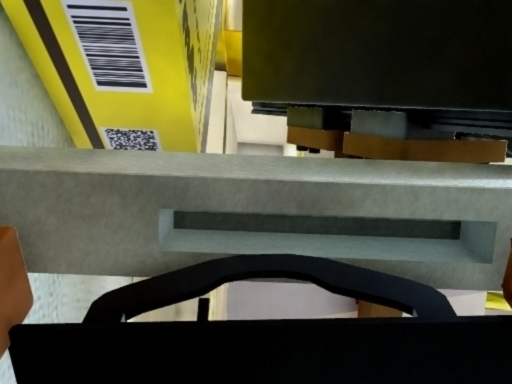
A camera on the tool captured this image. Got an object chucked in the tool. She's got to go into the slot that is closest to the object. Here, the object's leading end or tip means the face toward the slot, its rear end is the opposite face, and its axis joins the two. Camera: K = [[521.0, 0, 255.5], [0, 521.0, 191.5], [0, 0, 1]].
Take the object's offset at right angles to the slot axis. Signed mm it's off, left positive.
10.4 mm
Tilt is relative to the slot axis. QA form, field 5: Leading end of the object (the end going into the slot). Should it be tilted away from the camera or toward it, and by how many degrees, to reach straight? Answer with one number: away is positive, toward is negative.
12°
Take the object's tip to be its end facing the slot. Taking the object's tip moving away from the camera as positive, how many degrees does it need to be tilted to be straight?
12°
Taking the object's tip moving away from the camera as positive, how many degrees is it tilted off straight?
-12°
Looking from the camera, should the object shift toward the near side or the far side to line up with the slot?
Near side
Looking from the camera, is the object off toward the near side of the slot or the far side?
Far side
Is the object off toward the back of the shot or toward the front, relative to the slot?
Toward the back
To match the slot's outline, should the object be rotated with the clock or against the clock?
with
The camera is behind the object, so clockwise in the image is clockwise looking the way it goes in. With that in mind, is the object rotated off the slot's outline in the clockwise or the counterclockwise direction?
It's rotated off in the counterclockwise direction.
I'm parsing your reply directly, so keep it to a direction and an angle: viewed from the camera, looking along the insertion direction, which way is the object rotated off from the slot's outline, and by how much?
counterclockwise 3°
